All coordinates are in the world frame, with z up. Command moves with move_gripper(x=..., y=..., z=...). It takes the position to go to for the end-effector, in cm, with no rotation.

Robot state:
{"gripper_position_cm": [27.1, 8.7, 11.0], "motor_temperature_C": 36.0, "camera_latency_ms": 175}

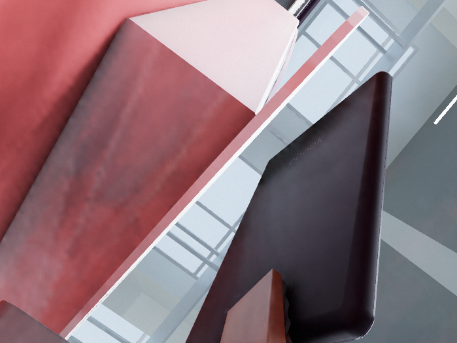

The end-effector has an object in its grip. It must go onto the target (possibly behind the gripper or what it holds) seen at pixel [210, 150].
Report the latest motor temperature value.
36.0 C
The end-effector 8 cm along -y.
move_gripper(x=27.1, y=0.7, z=11.0)
